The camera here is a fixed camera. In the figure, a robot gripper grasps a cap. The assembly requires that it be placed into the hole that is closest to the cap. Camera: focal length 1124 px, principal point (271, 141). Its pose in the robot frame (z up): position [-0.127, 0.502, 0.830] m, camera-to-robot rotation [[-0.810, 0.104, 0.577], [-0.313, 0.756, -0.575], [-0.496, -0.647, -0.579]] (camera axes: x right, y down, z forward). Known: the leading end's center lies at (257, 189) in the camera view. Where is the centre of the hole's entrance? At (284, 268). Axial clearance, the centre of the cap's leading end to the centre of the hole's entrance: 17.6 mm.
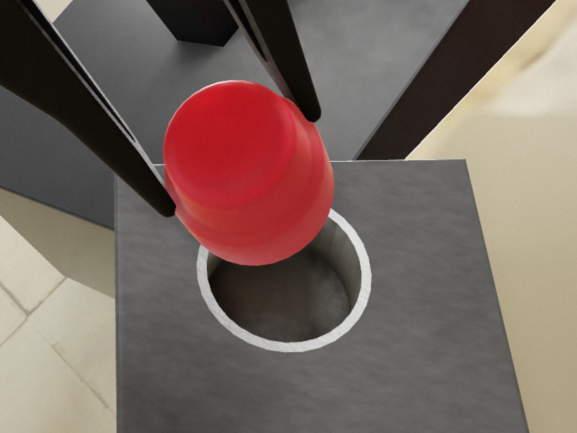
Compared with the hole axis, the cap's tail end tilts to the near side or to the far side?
Near side
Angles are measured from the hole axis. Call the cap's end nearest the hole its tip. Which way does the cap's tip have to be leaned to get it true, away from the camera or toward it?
Toward
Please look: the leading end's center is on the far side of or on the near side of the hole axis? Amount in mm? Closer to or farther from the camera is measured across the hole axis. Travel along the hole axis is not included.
8.0 mm to the far side
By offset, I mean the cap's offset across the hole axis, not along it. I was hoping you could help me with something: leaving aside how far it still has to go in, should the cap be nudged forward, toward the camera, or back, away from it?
forward
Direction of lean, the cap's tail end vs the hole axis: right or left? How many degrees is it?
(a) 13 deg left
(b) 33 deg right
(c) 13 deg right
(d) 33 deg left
a
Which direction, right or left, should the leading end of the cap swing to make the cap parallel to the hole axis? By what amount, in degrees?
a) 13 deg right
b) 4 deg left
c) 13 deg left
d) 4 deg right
c
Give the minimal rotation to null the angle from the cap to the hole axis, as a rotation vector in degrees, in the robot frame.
[15, -10, 11]
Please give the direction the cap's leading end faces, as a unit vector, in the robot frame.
[0.42, -0.31, -0.85]
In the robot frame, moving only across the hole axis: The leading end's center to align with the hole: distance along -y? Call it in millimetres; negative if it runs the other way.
-6.4
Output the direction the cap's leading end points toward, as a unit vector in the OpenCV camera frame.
[0.18, 0.36, 0.92]
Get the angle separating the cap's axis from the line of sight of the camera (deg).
22
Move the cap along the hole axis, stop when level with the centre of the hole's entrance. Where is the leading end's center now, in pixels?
(251, 232)
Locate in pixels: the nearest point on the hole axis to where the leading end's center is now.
(293, 227)
